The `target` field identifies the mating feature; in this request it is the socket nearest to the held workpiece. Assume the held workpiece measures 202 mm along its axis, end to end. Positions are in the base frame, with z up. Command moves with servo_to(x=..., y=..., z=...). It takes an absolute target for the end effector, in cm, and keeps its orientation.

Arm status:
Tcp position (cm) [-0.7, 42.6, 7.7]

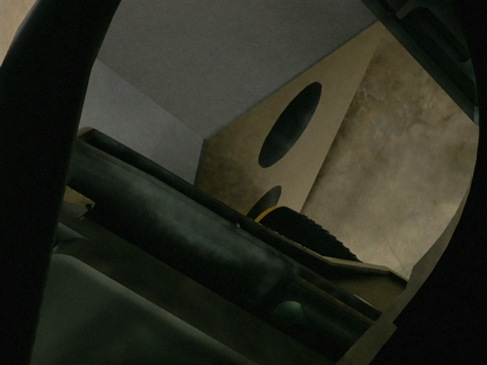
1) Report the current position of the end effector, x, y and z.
[-0.7, 42.6, 7.7]
